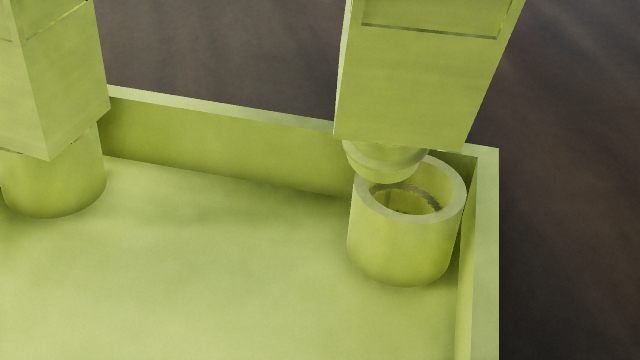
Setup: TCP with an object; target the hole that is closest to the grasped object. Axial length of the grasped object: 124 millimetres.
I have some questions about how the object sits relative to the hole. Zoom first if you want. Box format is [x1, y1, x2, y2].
[220, 10, 510, 300]
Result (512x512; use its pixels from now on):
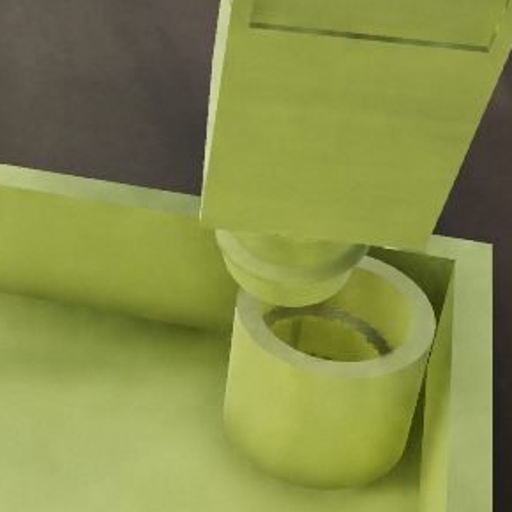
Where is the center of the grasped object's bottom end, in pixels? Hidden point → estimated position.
(288, 253)
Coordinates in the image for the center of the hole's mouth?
(335, 309)
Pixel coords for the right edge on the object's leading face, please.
(353, 266)
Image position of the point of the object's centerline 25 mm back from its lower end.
(314, 151)
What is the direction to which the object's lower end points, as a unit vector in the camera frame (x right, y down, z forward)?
[-0.07, 0.53, 0.85]
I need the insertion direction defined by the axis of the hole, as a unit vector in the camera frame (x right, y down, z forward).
[-0.06, 0.76, 0.64]
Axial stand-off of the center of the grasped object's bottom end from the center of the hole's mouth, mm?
10.3 mm
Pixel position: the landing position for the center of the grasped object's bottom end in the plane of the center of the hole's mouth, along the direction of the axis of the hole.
(280, 303)
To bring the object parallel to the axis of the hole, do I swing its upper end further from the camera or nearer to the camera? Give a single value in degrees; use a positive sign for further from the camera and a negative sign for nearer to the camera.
18
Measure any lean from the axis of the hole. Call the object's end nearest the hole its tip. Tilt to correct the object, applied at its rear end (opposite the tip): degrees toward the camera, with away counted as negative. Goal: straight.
-18°
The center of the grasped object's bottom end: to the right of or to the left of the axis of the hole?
Left
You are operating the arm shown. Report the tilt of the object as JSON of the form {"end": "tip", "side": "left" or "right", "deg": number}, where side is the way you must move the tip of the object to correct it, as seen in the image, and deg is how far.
{"end": "tip", "side": "right", "deg": 4}
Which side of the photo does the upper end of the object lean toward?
The right.
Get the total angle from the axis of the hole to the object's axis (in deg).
18
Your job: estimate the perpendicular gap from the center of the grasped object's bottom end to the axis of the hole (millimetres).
8.9
